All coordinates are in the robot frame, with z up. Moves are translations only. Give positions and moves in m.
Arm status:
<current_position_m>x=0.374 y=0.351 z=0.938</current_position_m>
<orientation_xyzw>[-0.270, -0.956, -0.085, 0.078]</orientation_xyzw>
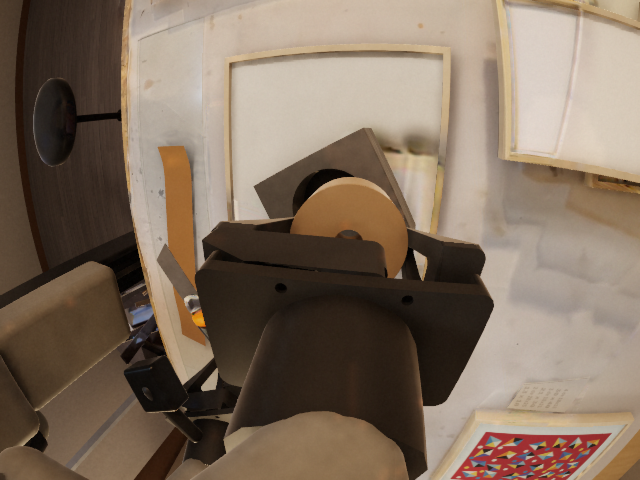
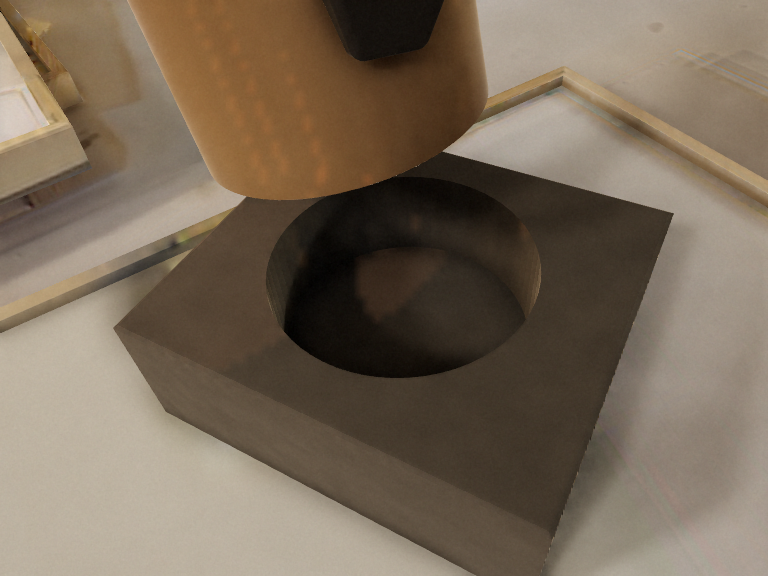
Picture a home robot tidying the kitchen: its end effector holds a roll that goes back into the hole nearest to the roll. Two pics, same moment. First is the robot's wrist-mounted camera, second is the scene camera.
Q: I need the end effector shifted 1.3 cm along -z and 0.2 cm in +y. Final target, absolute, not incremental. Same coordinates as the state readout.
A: x=0.374 y=0.353 z=0.925

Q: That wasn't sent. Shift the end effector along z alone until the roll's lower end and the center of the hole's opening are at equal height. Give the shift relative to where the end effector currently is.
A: x=0.000 y=0.000 z=-0.030
